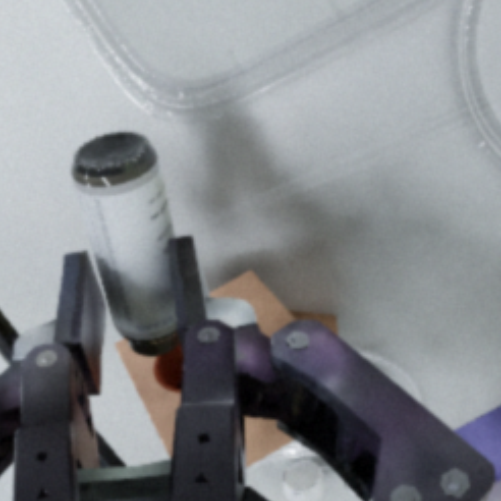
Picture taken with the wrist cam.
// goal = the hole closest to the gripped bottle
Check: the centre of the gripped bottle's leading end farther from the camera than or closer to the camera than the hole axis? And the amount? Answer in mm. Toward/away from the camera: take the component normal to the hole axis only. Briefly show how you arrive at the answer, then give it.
Leading end at [155, 336], hole at [190, 361]
Gap along the axis ≈ 25.2 mm
Pushed straight in, it lands at [177, 381]
Its miss has a component of 12.8 px closer to the camera
Scale that way ≈ 2.05 px/mm
Offset = 12.8 / 2.05 = 6.2 mm
So: 6.2 mm closer
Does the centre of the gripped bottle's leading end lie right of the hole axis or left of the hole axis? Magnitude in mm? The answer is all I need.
7.1 mm left
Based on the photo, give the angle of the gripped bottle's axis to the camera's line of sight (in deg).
46
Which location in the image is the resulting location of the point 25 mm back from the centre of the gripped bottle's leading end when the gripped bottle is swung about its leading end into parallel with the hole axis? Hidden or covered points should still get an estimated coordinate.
[129, 282]
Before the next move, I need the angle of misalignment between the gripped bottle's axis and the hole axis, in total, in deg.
9
